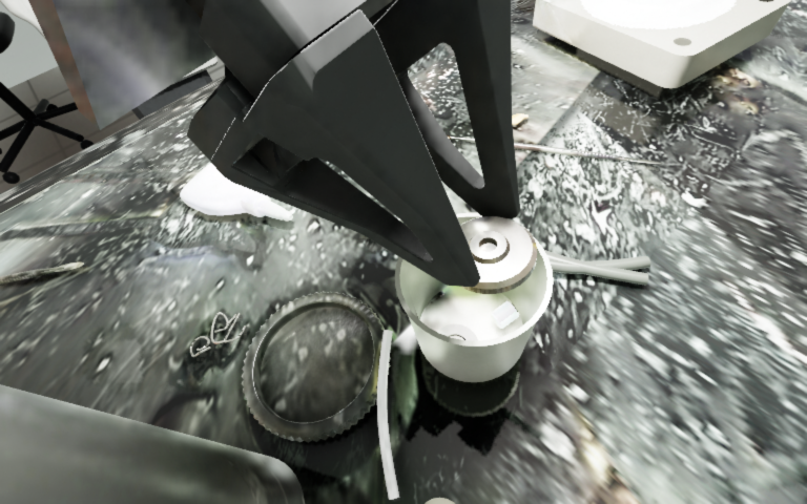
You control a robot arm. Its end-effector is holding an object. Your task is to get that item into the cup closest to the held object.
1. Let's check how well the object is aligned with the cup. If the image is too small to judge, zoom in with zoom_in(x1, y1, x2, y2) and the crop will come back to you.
zoom_in(300, 110, 680, 490)
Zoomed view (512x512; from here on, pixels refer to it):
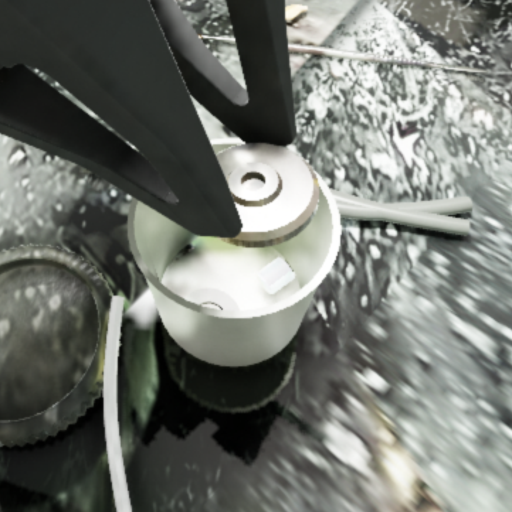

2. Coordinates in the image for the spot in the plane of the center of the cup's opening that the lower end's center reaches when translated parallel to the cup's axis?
x=251, y=229

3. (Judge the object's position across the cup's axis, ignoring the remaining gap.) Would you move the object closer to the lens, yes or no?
No

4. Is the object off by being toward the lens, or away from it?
Toward the lens, 3.5 mm.

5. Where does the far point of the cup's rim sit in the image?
x=234, y=142

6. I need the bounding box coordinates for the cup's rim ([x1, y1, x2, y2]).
[134, 143, 332, 310]

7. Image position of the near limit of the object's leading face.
x=252, y=250

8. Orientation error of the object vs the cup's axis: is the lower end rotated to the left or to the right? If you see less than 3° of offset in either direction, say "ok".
Right

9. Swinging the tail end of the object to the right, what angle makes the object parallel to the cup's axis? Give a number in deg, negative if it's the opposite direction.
5

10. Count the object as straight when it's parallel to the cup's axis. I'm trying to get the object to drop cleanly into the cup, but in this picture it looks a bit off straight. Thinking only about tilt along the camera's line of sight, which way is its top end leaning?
Away from the camera

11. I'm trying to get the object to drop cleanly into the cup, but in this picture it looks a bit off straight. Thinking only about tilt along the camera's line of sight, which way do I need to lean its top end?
Toward the camera

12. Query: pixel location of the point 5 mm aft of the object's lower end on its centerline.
x=253, y=185

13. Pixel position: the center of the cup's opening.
x=230, y=217

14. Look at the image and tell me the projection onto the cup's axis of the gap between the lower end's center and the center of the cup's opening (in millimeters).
16.1 mm

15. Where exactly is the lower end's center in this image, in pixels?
x=254, y=197

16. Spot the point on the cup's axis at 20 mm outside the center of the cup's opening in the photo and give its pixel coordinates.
x=230, y=176
